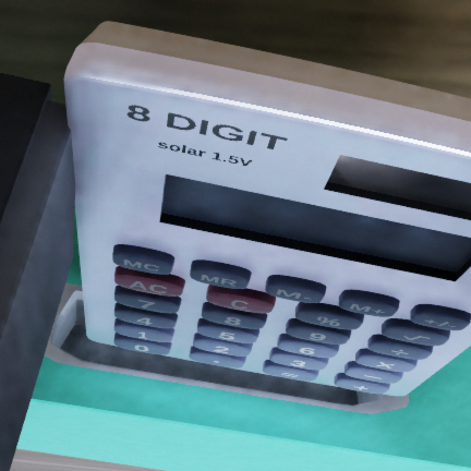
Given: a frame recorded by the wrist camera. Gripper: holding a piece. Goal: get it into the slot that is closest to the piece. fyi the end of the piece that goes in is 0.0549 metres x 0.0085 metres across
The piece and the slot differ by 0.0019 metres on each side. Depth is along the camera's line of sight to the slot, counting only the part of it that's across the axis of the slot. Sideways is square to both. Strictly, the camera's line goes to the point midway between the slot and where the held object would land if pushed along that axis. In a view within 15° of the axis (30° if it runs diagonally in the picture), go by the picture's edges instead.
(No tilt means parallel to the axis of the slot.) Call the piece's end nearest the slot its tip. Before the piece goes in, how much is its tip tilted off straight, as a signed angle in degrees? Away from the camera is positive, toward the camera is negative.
+3°

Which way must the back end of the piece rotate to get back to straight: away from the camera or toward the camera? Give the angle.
Away from the camera, 3°

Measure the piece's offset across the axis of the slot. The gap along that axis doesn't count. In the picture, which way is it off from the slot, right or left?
right

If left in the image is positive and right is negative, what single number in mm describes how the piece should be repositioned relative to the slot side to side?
+4.3 mm

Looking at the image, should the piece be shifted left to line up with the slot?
Yes
